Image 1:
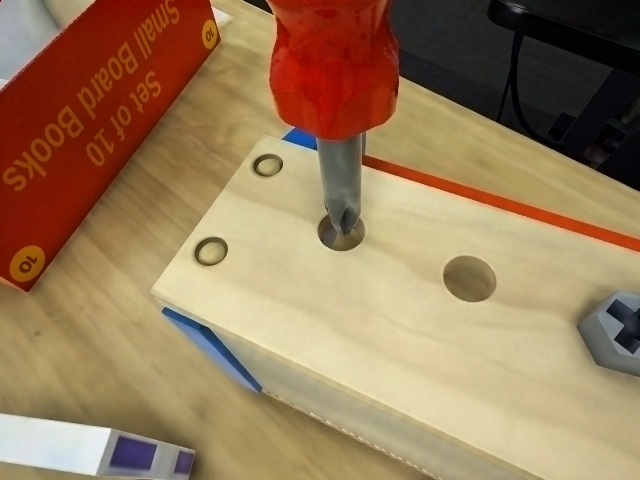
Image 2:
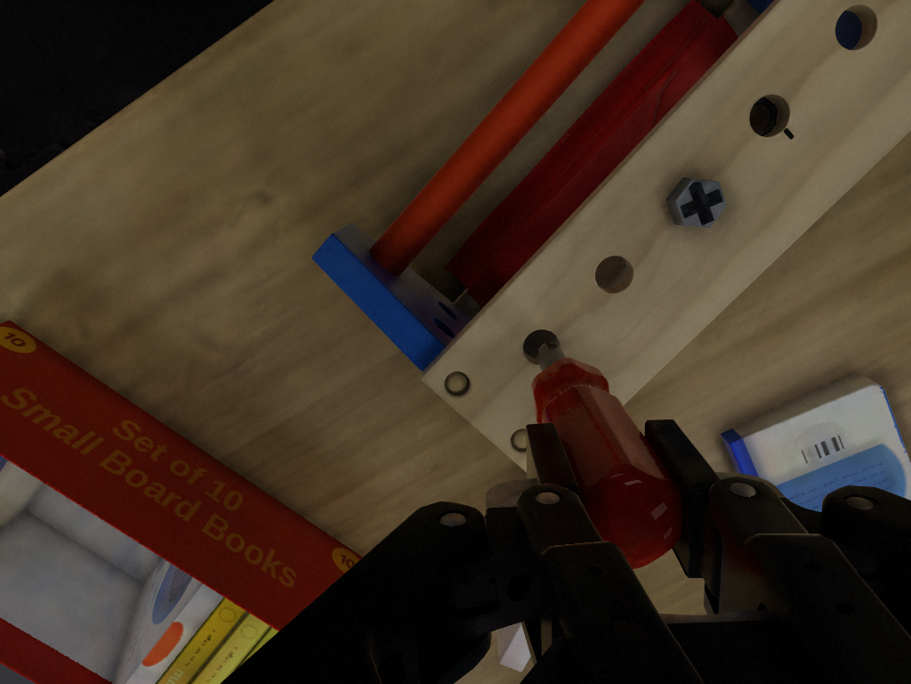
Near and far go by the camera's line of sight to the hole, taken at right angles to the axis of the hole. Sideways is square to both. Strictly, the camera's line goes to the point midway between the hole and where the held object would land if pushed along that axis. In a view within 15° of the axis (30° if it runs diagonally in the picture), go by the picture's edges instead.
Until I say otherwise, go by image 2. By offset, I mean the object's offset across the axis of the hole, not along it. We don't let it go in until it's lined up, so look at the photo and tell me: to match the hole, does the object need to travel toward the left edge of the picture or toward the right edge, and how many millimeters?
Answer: Toward the left edge, 1.6 mm

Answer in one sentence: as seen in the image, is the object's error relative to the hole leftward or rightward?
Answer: Its error is rightward.
